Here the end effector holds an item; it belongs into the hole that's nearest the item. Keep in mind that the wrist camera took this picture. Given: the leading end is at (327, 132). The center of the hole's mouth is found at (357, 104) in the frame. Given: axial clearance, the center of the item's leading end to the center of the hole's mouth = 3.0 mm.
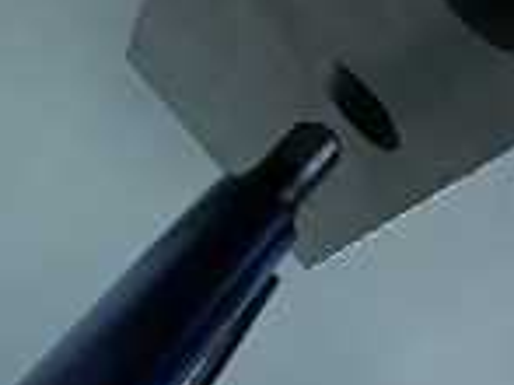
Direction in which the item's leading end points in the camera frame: [0.66, -0.73, 0.18]
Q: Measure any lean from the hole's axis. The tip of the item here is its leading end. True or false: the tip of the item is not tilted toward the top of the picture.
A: False
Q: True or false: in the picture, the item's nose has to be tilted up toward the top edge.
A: False
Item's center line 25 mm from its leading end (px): (168, 310)
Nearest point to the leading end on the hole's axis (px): (333, 123)
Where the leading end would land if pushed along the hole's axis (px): (349, 113)
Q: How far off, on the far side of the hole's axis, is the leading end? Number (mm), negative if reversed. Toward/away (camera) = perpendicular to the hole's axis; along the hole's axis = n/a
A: 4
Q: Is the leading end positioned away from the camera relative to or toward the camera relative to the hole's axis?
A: Away
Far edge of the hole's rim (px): (343, 115)
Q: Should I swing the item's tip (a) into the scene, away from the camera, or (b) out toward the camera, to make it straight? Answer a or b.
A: b
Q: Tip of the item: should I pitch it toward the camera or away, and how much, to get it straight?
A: Toward, 8°
